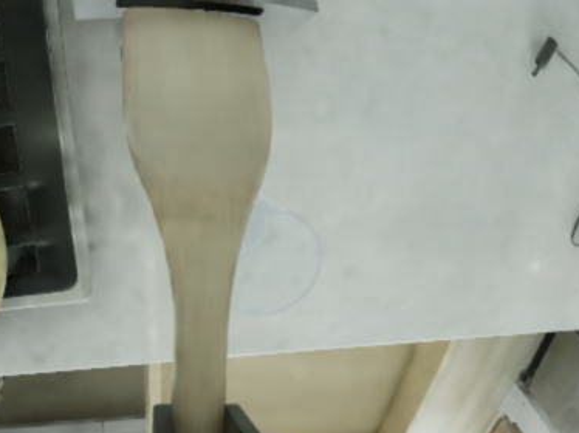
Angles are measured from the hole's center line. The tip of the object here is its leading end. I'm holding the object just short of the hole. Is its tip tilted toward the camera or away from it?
Away from the camera.
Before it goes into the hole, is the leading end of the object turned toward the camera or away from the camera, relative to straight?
away
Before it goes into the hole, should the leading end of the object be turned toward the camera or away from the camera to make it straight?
toward
